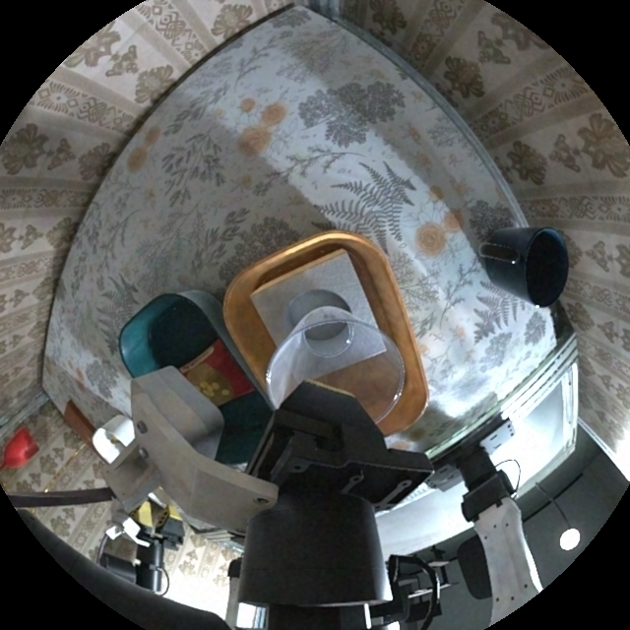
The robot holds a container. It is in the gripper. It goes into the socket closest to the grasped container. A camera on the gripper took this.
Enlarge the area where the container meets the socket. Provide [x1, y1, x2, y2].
[210, 250, 420, 460]
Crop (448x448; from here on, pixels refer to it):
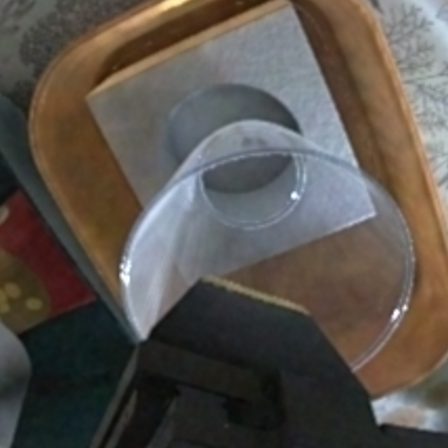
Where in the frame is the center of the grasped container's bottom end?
[249, 176]
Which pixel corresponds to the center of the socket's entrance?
[231, 157]
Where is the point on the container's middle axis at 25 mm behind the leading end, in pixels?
[253, 197]
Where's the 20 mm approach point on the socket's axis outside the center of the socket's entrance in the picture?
[229, 174]
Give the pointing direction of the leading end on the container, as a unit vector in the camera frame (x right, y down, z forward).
[-0.01, -0.26, 0.97]
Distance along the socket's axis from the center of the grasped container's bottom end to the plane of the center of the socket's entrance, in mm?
Hard to tell at this size: roughly 0 to 19 mm. A closer look would settle it.
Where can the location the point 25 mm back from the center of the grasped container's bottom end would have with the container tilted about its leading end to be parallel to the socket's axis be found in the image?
[250, 199]
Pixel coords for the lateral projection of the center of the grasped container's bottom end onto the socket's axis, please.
[230, 160]
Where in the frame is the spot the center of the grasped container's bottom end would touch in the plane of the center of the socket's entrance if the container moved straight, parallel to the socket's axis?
[249, 172]
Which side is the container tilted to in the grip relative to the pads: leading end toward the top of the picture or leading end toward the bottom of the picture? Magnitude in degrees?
3° down
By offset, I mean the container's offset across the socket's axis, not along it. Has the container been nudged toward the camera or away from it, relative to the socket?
Away from it
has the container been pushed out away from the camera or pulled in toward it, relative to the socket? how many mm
pushed out away from the camera, 7 mm
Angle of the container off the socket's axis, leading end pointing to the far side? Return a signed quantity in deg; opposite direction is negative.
+3
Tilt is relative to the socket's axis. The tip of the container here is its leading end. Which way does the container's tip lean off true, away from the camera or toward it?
Away
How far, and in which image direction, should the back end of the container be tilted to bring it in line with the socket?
3° to the left
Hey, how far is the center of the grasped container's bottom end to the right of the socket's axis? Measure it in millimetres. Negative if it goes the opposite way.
+9
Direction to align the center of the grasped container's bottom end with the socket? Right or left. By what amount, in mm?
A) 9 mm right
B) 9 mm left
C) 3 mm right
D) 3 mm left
B
